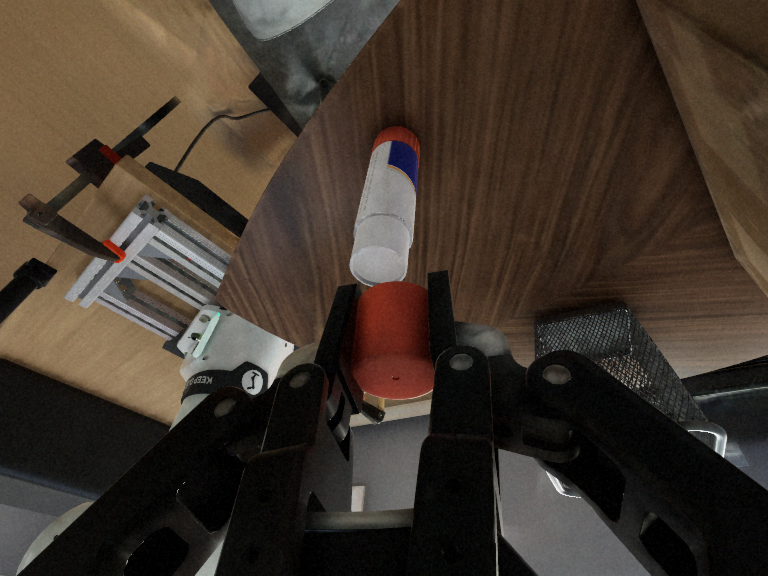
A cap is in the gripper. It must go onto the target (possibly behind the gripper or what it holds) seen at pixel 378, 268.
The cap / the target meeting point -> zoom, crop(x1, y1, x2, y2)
crop(240, 110, 550, 420)
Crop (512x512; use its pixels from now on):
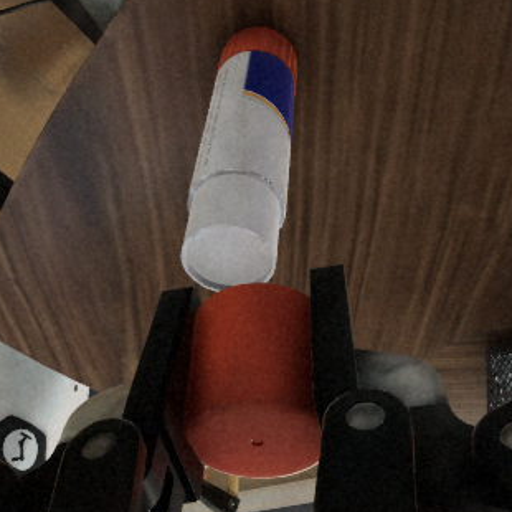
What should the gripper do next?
Tilt the cap's back end 3 deg left, pivoting on its leading end. Move the cap 8.7 mm left and 9.8 mm away from the camera. Then slide it straight on.
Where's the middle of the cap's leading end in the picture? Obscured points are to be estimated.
[260, 328]
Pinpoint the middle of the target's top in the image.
[228, 261]
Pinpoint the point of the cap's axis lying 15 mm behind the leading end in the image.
[258, 390]
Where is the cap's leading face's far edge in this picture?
[253, 368]
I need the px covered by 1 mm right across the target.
4.1
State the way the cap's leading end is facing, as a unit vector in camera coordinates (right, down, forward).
[0.04, -0.72, 0.69]
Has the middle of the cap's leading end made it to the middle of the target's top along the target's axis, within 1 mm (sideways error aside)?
no
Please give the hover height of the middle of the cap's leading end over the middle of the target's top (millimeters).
27.8
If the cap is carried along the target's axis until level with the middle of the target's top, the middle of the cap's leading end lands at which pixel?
[268, 235]
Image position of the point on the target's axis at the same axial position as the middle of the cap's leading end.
[214, 352]
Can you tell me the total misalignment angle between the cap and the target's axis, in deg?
3
